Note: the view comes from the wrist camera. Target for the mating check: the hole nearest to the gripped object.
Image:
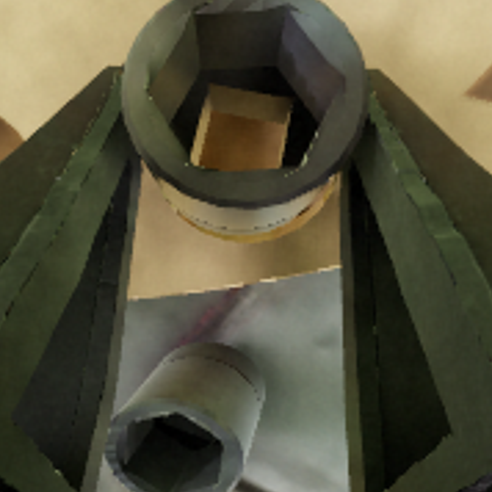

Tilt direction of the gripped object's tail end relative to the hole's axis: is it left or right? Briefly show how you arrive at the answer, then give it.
Leading end at [240, 152]
30 mm back along its center line: [244, 104]
If it were straight, that would be at [206, 158]
The difference has a component of 36.4 px right
At about 8.07 px/mm, that's 36.4 / 8.07 = 4.5 mm
Its tail end leans asin(4.5 / 30) = 9° that way, so its leading end points left
Final answer: right
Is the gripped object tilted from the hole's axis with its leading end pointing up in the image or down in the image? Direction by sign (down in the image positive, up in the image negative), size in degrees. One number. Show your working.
Leading end at [240, 152]
30 mm back along its center line: [244, 104]
If it were straight, that would be at [206, 158]
The difference has a component of 53.9 px up in the image
At about 7.93 px/mm, that's 53.9 / 7.93 = 6.8 mm
Its tail end leans asin(6.8 / 30) = 13° that way, so its leading end points down in the image
Final answer: 13
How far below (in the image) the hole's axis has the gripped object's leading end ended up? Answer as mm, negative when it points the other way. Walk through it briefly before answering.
Leading end at [240, 152], hole at [245, 150]
Gap along the axis ≈ 6.3 mm
Pushed straight in, it lands at [245, 152]
Its miss has a component of 1.8 px down in the image
Scale that way ≈ 5.54 px/mm
Offset = 1.8 / 5.54 = 0.3 mm
Final answer: 0.3
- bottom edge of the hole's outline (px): [245, 243]
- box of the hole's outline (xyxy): [151, 57, 342, 243]
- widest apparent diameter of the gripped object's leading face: 172 px
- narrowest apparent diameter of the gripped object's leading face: 162 px
